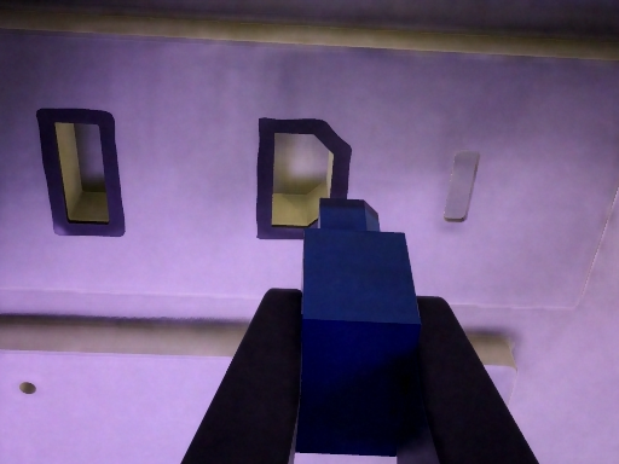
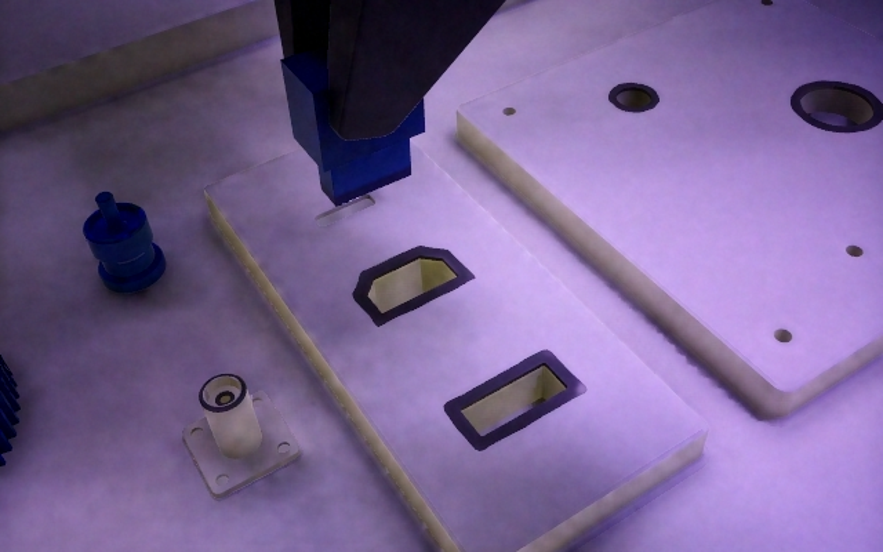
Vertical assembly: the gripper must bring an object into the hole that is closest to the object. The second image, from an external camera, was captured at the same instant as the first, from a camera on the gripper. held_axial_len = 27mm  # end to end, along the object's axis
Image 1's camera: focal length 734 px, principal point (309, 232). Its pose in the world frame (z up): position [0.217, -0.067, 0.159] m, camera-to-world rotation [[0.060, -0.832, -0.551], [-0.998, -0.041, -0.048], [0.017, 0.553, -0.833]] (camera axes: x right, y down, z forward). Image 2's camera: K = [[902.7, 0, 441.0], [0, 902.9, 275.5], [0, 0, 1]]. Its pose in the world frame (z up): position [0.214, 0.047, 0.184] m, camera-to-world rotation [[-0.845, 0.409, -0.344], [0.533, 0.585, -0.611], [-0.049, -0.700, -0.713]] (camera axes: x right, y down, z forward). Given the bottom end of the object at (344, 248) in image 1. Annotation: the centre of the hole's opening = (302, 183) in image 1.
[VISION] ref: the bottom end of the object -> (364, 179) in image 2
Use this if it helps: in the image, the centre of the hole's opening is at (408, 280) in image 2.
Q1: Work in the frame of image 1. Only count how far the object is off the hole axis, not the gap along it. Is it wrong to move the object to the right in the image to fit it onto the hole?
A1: Yes

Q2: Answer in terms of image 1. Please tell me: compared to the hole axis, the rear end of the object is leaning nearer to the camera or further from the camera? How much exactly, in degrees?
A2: Further, 1.1°

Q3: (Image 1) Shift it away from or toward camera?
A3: Away

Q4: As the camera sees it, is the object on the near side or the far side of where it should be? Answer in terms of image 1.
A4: the near side

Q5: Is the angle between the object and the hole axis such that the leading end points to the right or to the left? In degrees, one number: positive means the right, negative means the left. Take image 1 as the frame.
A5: 1.4
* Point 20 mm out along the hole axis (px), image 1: (303, 250)
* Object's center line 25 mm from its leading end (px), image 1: (352, 382)
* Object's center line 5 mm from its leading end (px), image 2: (362, 158)
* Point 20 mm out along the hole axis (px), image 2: (400, 207)
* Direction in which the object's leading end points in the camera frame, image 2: [0.02, 0.70, 0.72]
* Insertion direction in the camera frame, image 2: [0.05, 0.70, 0.71]
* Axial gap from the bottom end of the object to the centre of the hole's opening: 25.5 mm
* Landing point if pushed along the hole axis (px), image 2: (377, 273)
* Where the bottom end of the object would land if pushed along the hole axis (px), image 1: (335, 161)

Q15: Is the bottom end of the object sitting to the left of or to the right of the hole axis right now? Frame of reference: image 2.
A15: Left

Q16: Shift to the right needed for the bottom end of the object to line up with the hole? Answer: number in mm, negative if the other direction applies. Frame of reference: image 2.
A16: 6.3
